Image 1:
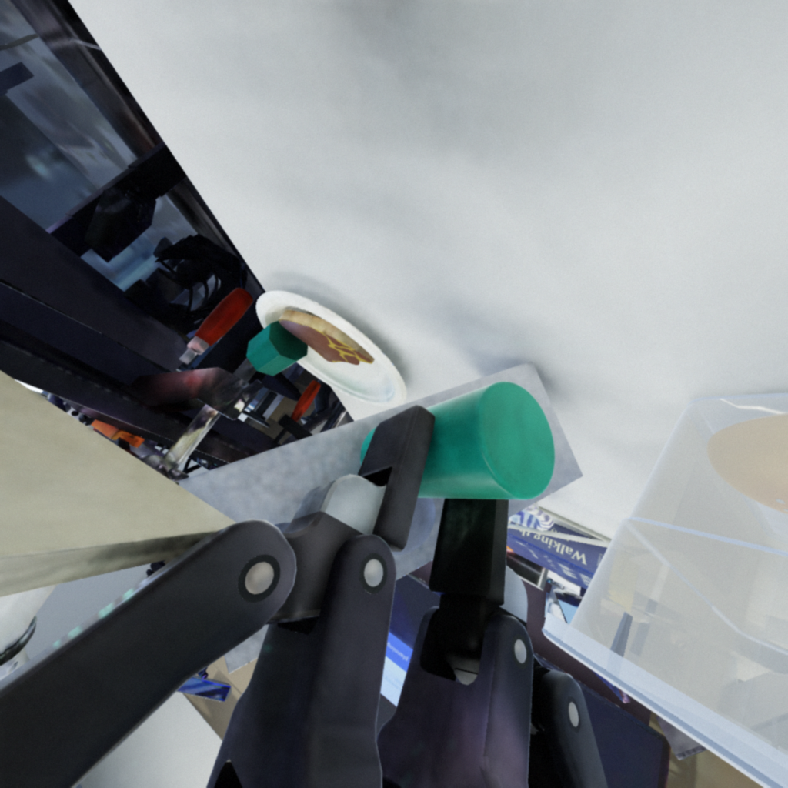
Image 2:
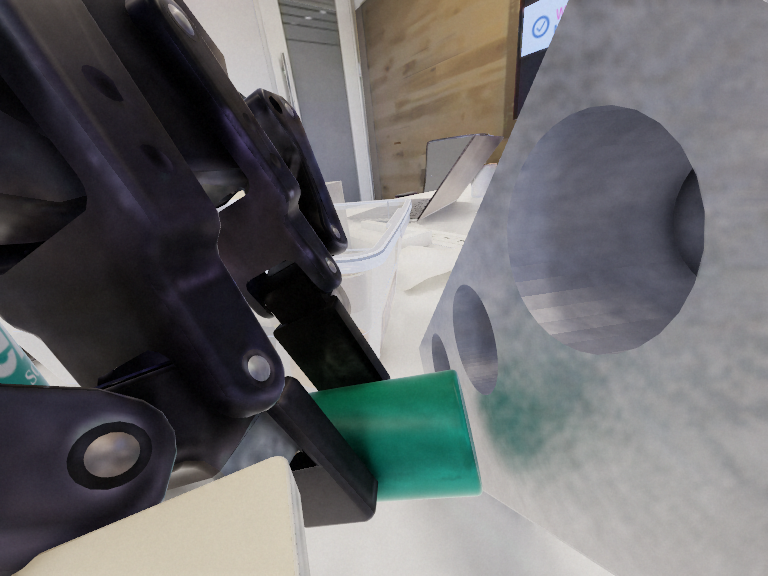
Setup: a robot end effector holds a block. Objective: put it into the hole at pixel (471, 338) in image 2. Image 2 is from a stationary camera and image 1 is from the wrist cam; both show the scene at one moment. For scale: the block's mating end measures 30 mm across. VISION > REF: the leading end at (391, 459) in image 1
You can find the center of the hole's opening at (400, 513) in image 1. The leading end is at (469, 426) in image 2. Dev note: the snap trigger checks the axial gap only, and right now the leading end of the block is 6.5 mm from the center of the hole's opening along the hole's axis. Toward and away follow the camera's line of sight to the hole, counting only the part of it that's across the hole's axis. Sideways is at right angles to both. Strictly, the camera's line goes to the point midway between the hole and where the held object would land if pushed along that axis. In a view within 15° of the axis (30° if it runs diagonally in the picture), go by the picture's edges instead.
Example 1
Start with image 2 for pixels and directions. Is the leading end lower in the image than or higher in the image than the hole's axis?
Lower
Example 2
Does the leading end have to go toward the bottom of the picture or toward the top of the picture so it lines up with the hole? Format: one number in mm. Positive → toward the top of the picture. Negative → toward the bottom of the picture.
23
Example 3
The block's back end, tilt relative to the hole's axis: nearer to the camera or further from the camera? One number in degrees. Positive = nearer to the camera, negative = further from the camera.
-17
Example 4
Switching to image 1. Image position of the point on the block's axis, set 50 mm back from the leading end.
(488, 443)
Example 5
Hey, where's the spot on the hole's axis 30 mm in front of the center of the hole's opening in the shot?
(427, 526)
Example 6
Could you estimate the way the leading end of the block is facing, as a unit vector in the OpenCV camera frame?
[-0.54, 0.26, 0.80]
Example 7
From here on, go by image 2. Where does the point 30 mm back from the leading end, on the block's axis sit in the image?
(363, 438)
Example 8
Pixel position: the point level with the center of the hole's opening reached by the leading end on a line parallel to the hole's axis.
(492, 422)
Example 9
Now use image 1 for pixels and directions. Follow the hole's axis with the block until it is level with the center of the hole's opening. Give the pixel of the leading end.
(387, 459)
